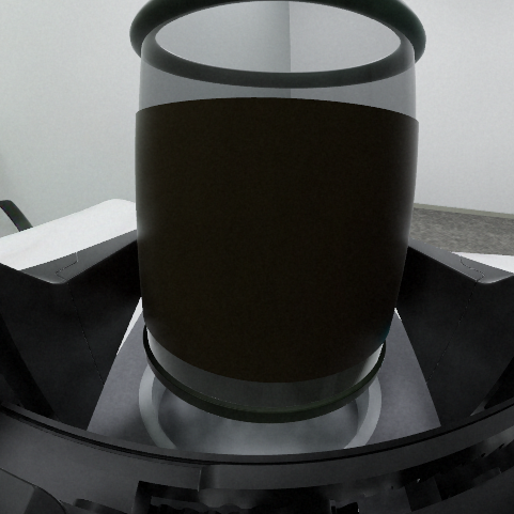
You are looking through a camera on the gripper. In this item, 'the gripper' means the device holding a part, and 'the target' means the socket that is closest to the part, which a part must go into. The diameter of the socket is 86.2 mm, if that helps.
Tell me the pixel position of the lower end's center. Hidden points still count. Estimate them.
(264, 337)
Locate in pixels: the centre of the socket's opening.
(261, 383)
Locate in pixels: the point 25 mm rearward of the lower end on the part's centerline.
(270, 273)
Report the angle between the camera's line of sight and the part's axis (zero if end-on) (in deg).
56
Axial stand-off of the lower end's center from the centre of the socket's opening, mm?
25.4 mm
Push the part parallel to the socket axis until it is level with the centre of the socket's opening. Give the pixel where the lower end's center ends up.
(261, 382)
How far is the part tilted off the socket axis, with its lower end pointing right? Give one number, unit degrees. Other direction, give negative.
-1
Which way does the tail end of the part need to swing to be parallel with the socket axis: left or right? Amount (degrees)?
1° left
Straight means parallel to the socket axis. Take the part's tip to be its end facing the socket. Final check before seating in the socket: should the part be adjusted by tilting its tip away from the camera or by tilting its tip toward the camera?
It should be adjusted by tilting its tip 8° away from the camera.
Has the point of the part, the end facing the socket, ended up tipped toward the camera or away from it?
Toward the camera
